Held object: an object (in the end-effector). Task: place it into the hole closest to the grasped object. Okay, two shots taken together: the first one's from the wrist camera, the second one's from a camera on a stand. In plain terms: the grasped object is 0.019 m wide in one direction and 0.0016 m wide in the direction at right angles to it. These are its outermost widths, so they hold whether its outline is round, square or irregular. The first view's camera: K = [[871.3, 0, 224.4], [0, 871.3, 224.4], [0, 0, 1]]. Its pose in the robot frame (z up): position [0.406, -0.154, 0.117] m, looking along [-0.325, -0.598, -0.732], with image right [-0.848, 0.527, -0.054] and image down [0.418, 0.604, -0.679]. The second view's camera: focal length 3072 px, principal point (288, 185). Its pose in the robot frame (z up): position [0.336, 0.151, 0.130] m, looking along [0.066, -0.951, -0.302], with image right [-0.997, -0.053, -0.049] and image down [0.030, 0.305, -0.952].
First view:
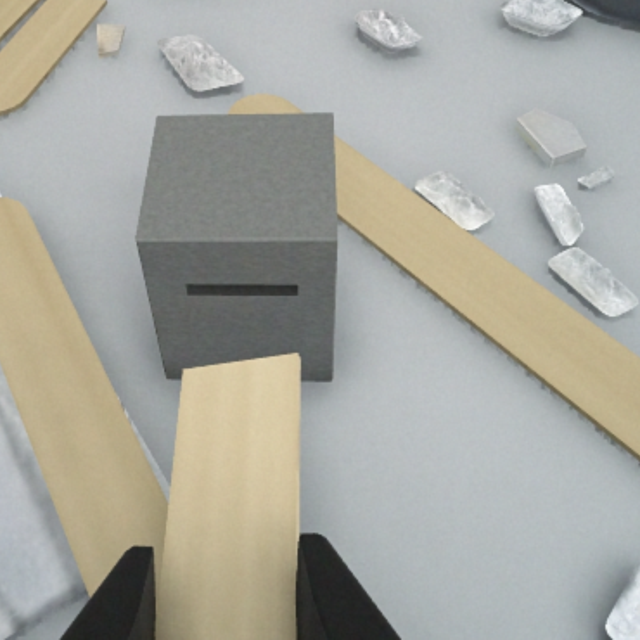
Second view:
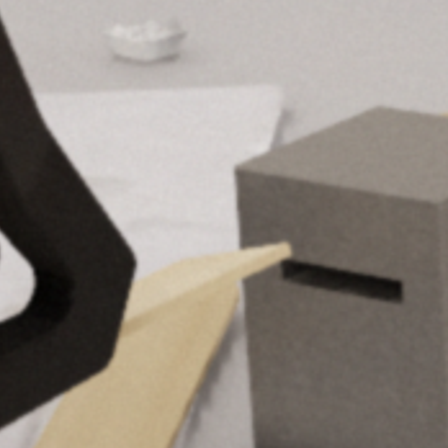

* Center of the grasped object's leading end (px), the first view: (240, 363)
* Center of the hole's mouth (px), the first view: (241, 290)
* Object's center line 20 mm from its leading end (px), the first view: (233, 484)
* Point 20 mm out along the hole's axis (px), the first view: (236, 382)
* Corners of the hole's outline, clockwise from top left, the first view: (185, 284), (298, 284), (298, 295), (187, 295)
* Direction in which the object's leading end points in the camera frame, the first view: [0.06, -0.75, 0.66]
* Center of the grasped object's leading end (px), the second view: (235, 256)
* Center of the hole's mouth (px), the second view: (341, 281)
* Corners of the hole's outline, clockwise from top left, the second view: (280, 258), (402, 281), (403, 304), (282, 281)
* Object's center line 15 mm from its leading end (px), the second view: (160, 293)
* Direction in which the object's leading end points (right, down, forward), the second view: [0.62, -0.29, 0.73]
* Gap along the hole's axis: 23.3 mm
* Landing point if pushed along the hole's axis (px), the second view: (345, 207)
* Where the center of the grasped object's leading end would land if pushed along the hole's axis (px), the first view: (247, 252)
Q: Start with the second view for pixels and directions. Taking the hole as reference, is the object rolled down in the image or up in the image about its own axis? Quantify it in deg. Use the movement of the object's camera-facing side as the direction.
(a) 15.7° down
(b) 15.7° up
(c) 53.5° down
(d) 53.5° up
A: b
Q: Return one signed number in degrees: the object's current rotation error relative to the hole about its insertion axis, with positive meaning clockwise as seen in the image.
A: -15.7
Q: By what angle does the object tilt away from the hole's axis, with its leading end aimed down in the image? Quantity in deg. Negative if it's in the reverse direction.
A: -1.2
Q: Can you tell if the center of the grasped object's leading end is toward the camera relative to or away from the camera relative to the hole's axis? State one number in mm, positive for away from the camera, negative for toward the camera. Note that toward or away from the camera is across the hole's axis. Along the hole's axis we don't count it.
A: -6.3
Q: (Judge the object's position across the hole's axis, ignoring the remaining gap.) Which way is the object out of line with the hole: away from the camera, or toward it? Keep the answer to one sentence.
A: It is out of line toward the camera.
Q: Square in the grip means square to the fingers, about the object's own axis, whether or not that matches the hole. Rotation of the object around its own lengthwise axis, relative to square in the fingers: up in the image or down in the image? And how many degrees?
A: Up, 20.0°
